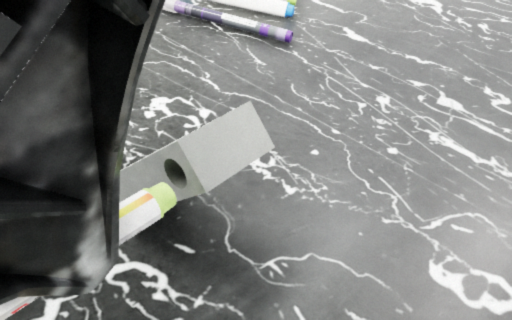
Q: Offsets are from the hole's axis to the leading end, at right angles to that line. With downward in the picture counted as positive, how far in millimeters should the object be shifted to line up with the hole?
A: -4 mm
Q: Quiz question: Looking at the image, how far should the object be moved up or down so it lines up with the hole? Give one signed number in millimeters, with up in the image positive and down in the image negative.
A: +4 mm
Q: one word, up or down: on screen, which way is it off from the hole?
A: down
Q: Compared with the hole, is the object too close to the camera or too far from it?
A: Too close
